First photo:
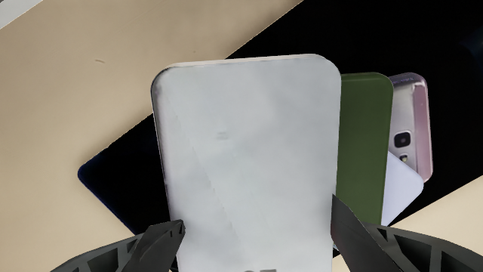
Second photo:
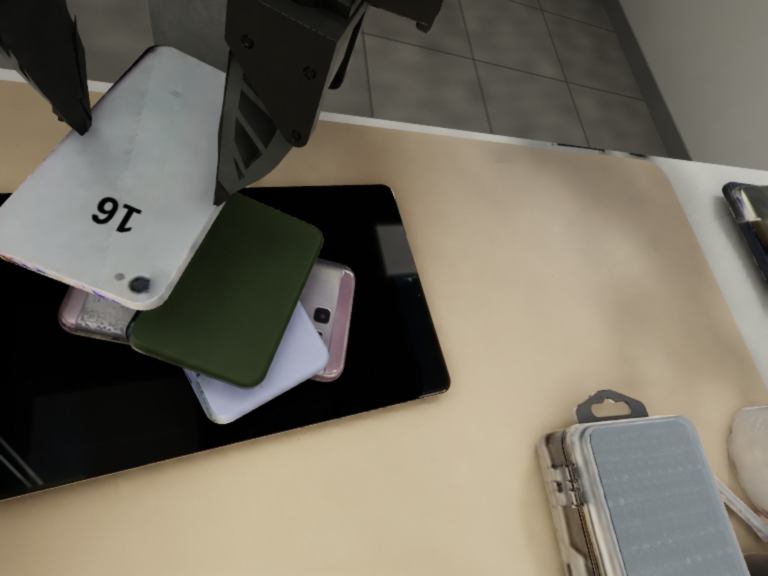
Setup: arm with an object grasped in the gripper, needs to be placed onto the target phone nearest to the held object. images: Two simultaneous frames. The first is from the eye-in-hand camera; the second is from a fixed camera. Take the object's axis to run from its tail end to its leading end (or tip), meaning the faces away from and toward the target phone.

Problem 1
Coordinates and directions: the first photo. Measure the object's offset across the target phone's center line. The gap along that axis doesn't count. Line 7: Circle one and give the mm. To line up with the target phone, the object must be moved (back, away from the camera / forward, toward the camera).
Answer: Back, away from the camera, 21 mm
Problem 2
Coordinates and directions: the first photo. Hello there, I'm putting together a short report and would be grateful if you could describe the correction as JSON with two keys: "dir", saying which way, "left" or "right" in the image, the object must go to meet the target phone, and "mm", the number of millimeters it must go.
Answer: {"dir": "right", "mm": 35}
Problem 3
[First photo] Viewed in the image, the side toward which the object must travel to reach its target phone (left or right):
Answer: Right
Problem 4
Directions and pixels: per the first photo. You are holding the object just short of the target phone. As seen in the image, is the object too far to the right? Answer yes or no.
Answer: No
